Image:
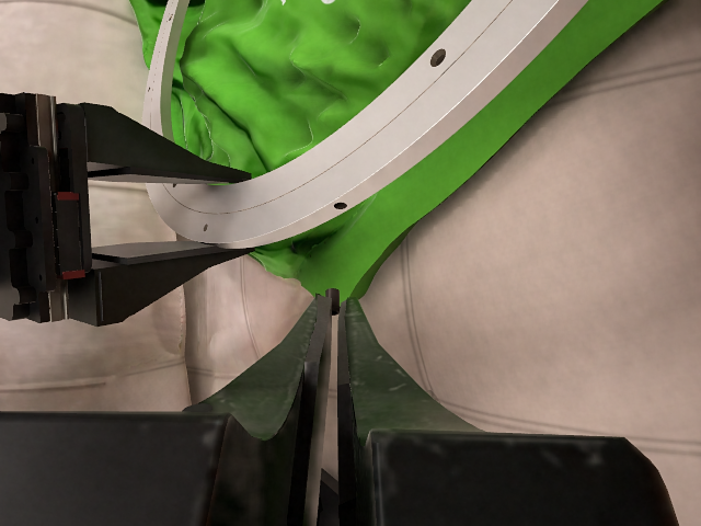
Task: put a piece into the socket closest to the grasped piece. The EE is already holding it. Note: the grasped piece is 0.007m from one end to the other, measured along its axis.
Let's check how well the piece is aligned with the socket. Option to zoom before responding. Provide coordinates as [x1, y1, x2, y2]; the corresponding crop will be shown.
[240, 160, 430, 350]
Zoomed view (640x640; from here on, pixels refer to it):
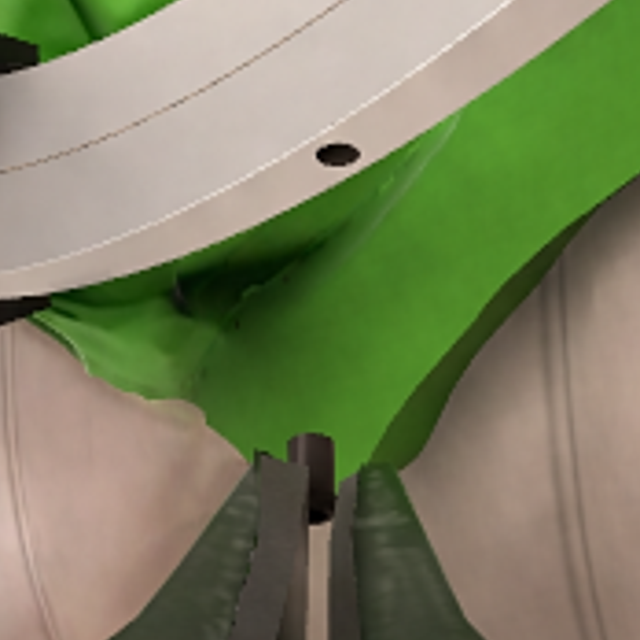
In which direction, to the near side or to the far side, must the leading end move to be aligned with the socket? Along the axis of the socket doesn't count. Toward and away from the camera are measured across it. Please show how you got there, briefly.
Leading end at x=310, y=443, socket at x=338, y=154
Gap along the axis ≈ 32.8 mm
Pushed straight in, it lands at x=304, y=130
Its miss has a component of 24.6 px to the near side
Scale that way ≈ 5.46 px/mm
Offset = 24.6 / 5.46 = 4.5 mm
So: Far side
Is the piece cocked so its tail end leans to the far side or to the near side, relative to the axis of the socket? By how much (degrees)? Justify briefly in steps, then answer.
Leading end at x=310, y=443
10 mm back along its center line: x=312, y=547
If it were straight, that would be at x=313, y=550
The difference has a component of 2.3 px to the near side
At about 3.8 px/mm, that's 2.3 / 3.8 = 0.6 mm
Its tail end leans asin(0.6 / 10) = 3° that way, so its leading end points to the far side
So: Near side, 3°
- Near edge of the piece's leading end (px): x=310, y=432
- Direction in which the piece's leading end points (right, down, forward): [-0.03, -0.87, 0.49]
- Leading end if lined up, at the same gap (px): x=347, y=461
